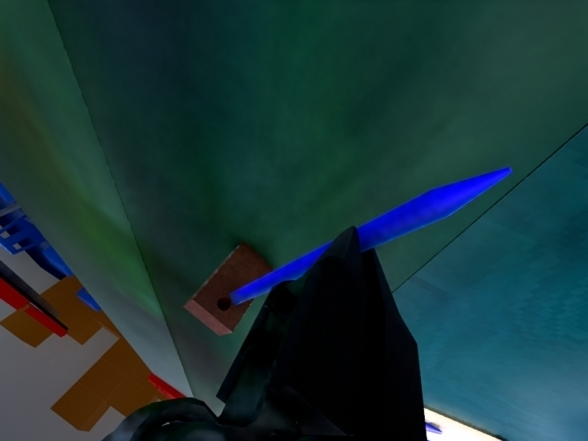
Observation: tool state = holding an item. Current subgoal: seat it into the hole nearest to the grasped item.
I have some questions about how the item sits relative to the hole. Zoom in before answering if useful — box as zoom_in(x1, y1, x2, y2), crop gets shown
zoom_in(190, 260, 290, 360)
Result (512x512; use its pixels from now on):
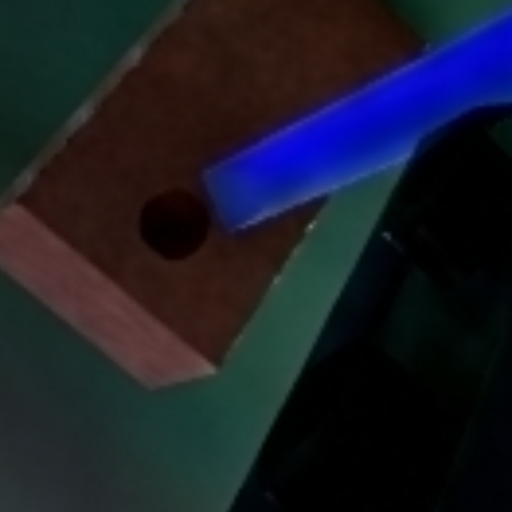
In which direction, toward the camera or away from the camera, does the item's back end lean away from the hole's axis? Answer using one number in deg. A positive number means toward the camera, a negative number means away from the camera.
-1
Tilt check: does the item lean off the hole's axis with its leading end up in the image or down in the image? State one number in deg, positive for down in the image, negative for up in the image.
-1
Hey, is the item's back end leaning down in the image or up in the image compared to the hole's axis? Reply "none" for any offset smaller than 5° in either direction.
none
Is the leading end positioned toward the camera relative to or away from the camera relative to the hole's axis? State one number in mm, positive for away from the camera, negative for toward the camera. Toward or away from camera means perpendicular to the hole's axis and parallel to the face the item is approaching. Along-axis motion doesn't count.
2
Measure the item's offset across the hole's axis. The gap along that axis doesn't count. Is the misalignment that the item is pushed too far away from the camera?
Yes
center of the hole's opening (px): (175, 222)
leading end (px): (216, 202)
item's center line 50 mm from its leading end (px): (420, 106)
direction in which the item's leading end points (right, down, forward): [-0.59, 0.42, 0.69]
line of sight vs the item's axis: 25°
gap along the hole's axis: 9 mm
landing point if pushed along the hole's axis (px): (191, 215)
